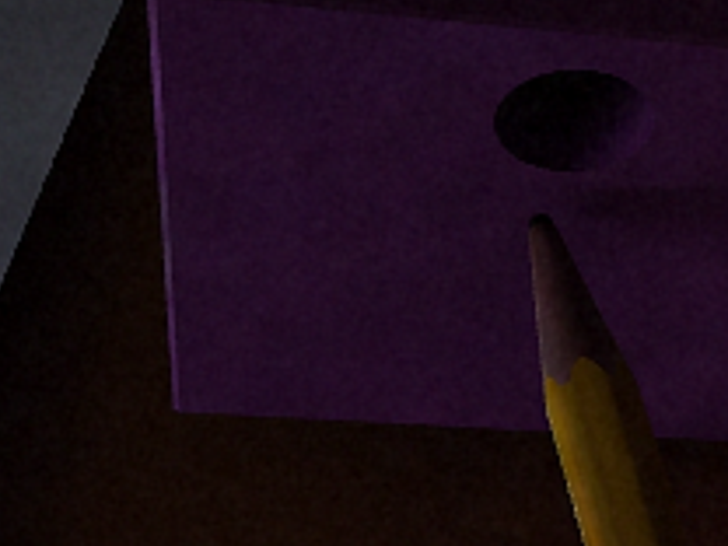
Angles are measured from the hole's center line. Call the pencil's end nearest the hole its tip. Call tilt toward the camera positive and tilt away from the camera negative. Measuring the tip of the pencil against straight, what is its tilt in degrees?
-3°
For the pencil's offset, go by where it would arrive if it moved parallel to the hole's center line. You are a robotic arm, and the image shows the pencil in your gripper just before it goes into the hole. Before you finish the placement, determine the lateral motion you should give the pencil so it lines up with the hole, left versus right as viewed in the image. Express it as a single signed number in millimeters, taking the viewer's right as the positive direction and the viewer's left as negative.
+3.0 mm
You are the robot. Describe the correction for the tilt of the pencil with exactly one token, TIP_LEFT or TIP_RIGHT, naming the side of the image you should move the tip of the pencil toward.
TIP_RIGHT
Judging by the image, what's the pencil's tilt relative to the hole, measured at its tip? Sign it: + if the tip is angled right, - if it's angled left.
-12°
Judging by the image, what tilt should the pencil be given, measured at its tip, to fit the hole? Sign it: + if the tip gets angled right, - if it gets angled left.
12°
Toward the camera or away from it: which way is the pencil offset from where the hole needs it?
Away
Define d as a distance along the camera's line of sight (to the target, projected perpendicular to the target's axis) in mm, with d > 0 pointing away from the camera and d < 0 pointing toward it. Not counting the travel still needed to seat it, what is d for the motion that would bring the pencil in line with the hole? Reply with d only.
-9.5
